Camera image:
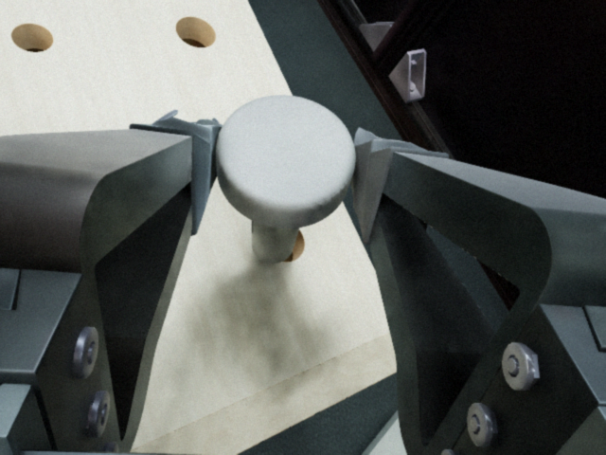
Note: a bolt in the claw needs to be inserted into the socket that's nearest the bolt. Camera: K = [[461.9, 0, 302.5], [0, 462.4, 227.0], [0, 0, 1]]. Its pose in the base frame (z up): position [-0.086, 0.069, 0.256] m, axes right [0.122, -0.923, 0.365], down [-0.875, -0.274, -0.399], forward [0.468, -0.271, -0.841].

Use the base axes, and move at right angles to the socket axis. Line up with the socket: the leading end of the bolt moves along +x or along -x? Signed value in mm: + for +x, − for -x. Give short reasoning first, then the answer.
Move right ≈ 4.9 mm, along [0.13, -0.99, 0.00]
Move down in the image ≈ -2.9 mm, along [-0.99, -0.13, 0.00]
x: 4.9 × 0.13 + -2.9 × -0.99 = 3.5 mm
Answer: +3.5
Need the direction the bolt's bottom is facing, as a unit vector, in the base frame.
[0.00, -0.25, -0.97]
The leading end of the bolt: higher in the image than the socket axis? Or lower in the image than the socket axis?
lower
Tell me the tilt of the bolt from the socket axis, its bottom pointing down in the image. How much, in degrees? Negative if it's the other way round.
+2
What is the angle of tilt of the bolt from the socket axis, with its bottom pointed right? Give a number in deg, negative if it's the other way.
+14
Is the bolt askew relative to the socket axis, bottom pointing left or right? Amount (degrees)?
14° right
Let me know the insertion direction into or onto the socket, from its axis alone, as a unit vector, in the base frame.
[0.00, 0.00, -1.00]
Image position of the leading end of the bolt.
(272, 244)
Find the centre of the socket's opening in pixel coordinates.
(284, 241)
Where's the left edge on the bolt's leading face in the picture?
(251, 243)
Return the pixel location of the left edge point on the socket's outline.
(262, 237)
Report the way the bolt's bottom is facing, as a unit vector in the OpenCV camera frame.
[-0.12, 0.46, 0.88]
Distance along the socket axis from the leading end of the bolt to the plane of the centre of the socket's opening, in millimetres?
2.2 mm
